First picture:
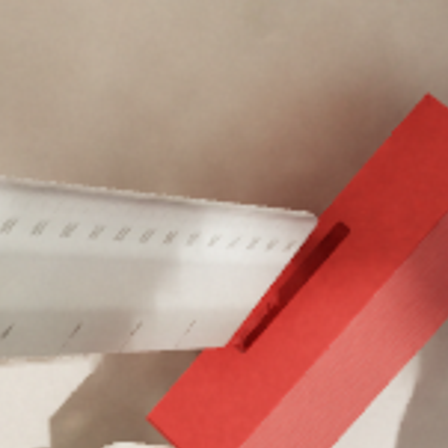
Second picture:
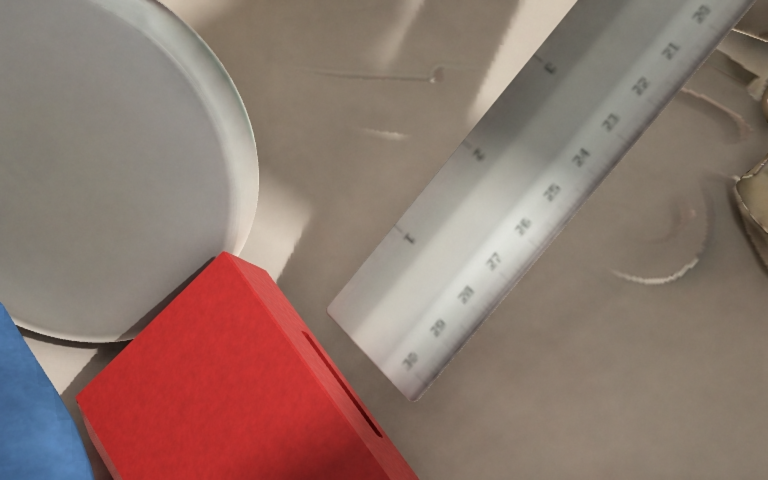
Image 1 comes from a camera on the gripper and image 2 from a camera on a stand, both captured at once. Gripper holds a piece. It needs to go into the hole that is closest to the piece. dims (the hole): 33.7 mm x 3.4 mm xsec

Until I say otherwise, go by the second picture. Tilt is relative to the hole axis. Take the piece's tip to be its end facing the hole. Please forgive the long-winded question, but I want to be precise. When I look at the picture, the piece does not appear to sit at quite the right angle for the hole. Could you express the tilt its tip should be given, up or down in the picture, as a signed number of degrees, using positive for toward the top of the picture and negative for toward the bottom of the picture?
+6.7°

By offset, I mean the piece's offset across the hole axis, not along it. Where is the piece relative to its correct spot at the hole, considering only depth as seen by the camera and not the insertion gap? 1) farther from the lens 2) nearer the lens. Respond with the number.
1
